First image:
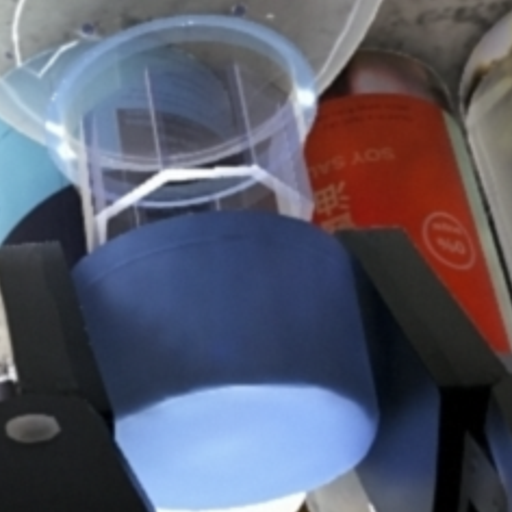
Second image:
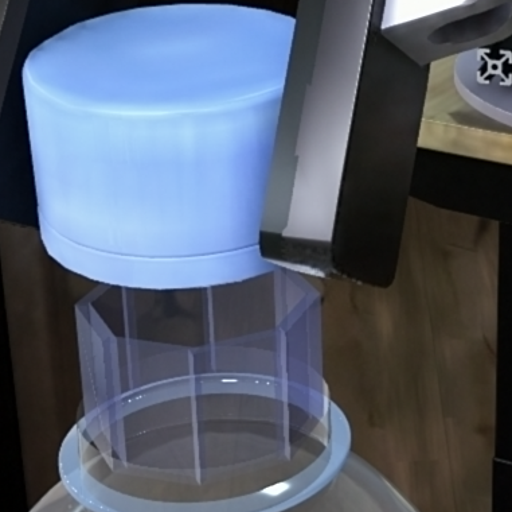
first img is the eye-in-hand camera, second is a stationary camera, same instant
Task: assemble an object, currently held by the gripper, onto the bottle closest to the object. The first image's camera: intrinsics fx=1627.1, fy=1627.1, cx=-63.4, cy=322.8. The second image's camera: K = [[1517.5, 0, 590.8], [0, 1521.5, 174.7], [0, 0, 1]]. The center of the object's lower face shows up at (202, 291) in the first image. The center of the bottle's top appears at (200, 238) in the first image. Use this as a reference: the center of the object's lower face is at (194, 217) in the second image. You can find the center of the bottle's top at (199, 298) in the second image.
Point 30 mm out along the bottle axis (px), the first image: (241, 484)
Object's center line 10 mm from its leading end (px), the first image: (216, 376)
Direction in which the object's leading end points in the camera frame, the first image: [-0.05, -0.86, 0.51]
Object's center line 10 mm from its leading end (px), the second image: (186, 129)
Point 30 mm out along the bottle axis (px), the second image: (183, 19)
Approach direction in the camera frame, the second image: [-0.04, 0.93, 0.36]
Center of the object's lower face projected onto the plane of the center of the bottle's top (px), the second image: (198, 290)
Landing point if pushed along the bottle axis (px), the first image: (192, 228)
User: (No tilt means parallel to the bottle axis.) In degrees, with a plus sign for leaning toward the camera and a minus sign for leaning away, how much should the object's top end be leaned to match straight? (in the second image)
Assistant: -5°
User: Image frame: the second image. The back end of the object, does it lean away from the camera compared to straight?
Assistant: No
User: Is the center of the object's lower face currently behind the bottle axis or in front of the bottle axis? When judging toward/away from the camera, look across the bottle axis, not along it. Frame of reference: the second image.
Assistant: Behind
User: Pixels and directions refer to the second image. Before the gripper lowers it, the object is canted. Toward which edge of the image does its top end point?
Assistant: Left
